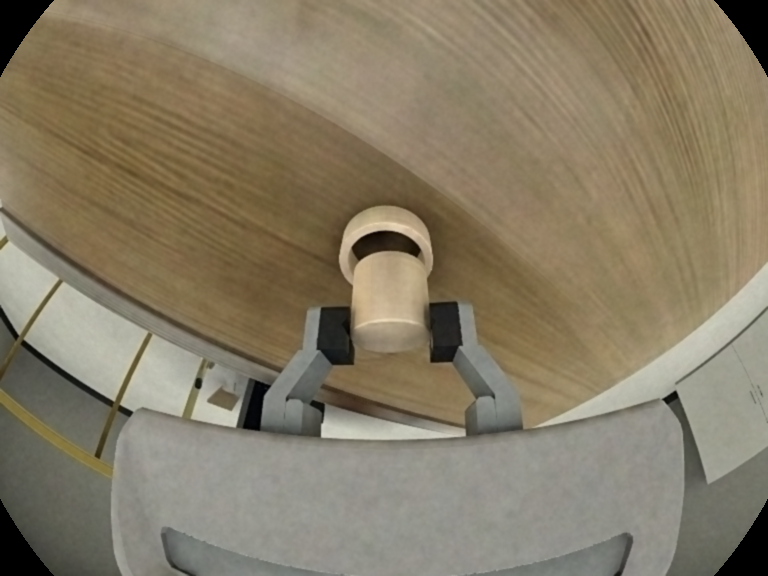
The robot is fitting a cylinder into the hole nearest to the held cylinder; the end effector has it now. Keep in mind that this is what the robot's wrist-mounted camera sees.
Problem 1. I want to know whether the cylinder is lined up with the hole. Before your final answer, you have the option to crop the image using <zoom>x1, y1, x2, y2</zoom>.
<zoom>320, 170, 520, 370</zoom>
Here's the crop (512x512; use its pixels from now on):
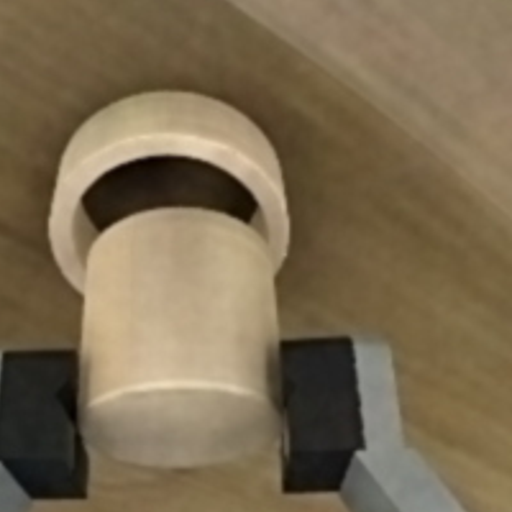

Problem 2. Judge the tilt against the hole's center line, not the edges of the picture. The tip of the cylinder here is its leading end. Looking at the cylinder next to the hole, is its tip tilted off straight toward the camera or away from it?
Its tip is tilted off toward the camera.

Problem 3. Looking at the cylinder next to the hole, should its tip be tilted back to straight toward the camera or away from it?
Its tip should be tilted back away from the camera.

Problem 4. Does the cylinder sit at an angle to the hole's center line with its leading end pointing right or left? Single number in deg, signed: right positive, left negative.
-1

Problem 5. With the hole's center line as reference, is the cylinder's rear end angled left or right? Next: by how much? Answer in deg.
1° right

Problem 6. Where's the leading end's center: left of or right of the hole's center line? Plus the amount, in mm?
1.9 mm right

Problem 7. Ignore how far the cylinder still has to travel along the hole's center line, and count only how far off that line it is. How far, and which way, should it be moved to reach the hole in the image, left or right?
1.9 mm left
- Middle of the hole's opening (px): (168, 238)
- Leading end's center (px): (179, 263)
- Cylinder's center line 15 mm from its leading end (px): (180, 345)
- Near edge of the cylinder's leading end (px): (181, 204)
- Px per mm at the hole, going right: 6.0
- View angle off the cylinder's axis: 54°
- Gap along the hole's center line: 7.2 mm
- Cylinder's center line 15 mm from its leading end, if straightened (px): (178, 331)
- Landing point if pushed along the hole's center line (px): (179, 235)
